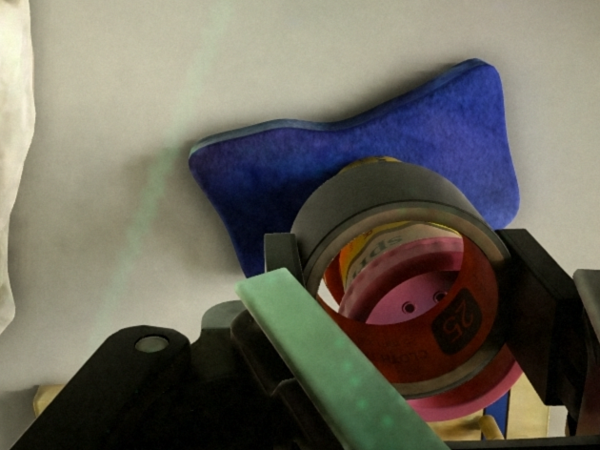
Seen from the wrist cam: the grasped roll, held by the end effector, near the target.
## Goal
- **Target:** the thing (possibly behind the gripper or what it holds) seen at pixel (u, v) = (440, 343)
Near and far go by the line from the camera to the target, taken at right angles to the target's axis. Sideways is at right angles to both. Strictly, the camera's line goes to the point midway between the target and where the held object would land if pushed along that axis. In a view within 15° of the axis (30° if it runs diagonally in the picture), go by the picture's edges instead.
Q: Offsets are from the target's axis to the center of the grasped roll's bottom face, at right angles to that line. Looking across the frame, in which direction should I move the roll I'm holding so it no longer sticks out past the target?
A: To the right.
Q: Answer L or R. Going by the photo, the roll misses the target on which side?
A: L
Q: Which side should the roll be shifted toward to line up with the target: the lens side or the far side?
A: the far side
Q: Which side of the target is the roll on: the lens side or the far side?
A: the lens side
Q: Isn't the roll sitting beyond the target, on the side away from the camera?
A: No
